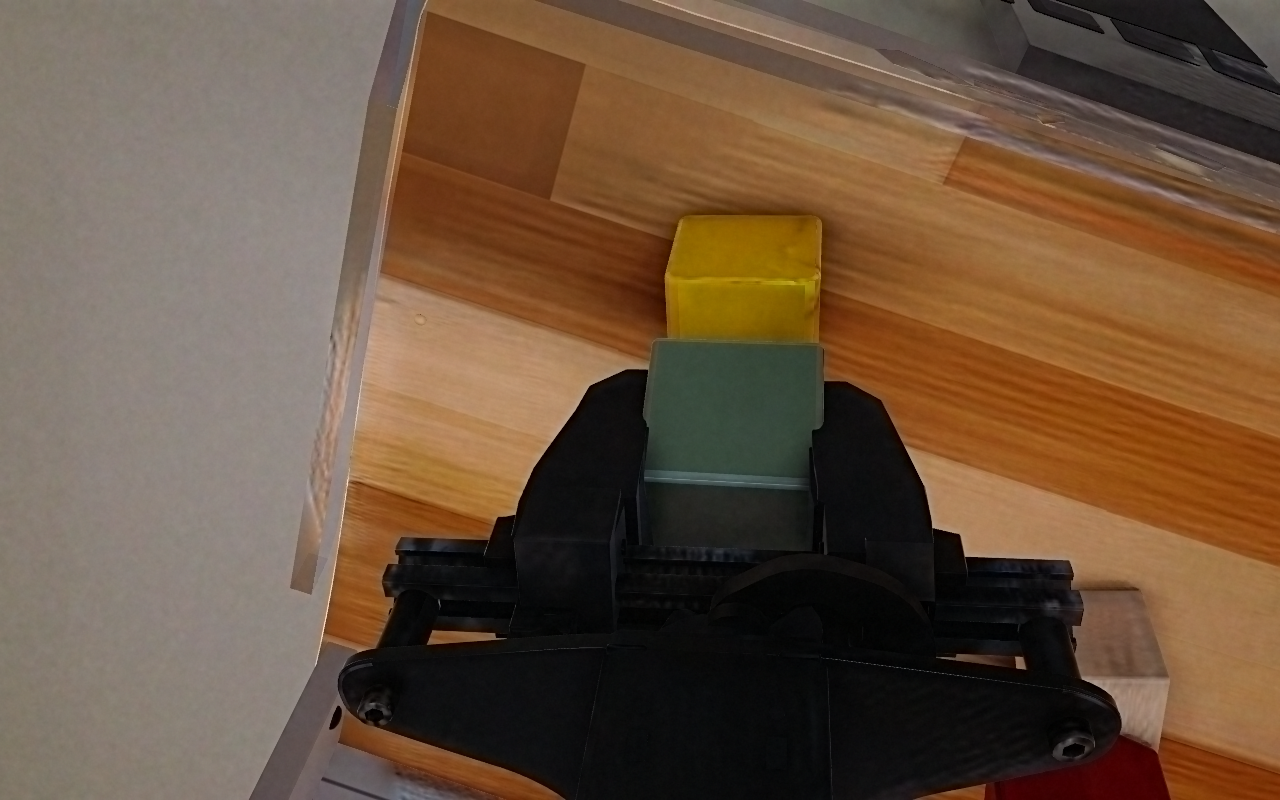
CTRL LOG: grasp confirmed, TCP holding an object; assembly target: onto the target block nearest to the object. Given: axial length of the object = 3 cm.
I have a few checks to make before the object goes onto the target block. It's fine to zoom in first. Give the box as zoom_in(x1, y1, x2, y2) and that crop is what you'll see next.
zoom_in(570, 250, 950, 630)
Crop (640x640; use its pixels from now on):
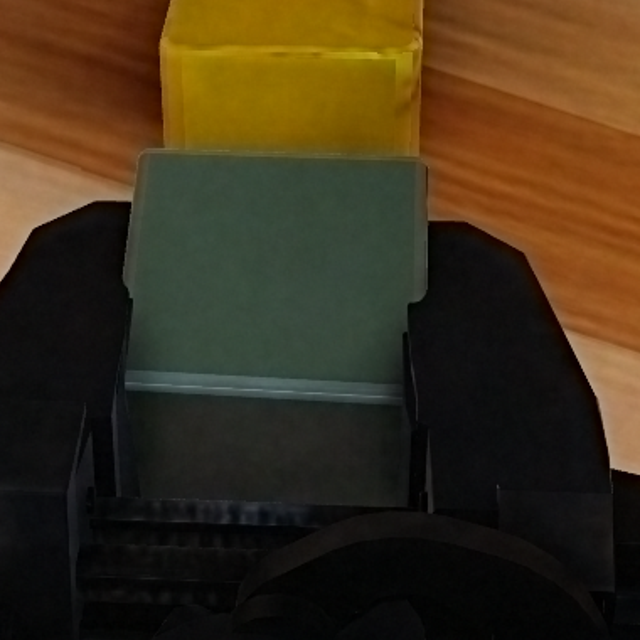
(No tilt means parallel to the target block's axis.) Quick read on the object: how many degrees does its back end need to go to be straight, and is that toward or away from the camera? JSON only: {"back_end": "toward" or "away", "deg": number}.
{"back_end": "toward", "deg": 18}
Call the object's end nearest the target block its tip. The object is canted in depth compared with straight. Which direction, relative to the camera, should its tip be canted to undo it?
Away from the camera
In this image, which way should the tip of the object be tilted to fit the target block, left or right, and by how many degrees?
Right, 2 degrees
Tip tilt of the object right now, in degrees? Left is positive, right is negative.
+2°
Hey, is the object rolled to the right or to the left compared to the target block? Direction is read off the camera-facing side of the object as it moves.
right
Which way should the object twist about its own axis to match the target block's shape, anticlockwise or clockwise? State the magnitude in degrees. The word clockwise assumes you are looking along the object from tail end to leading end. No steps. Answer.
2° anticlockwise
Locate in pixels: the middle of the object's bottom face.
(282, 237)
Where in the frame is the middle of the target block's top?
(289, 165)
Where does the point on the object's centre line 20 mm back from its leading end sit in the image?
(270, 389)
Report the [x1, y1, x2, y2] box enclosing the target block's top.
[160, 47, 418, 277]
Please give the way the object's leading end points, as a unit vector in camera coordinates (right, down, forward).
[0.11, -0.78, 0.62]
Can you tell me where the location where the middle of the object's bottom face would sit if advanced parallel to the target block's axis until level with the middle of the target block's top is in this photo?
(291, 166)
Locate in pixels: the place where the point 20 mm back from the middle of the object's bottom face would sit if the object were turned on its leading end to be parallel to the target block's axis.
(268, 346)
